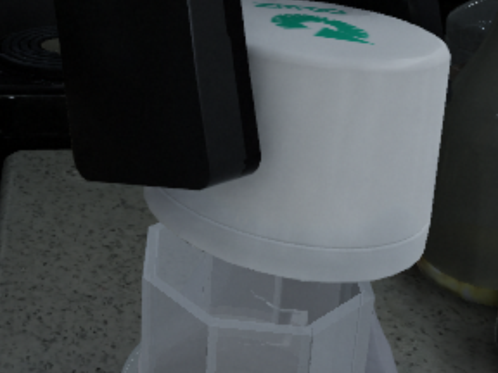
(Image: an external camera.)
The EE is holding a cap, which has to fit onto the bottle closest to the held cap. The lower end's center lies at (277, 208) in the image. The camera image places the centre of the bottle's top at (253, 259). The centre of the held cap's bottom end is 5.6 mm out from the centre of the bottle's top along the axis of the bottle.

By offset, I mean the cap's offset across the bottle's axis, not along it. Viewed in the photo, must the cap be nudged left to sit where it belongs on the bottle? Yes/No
Yes
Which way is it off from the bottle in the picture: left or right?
Right
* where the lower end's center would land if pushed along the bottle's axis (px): (274, 248)
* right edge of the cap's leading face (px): (423, 235)
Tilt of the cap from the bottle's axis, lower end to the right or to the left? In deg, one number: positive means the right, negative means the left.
-4
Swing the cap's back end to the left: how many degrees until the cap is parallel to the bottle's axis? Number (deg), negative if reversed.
4
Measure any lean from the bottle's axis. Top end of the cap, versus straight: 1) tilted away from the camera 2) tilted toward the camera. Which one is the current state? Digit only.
1
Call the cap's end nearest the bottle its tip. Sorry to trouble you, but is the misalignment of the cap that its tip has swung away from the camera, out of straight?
No
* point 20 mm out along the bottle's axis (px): (264, 108)
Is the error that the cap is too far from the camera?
Yes
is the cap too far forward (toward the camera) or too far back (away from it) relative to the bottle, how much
too far back, 3.1 mm
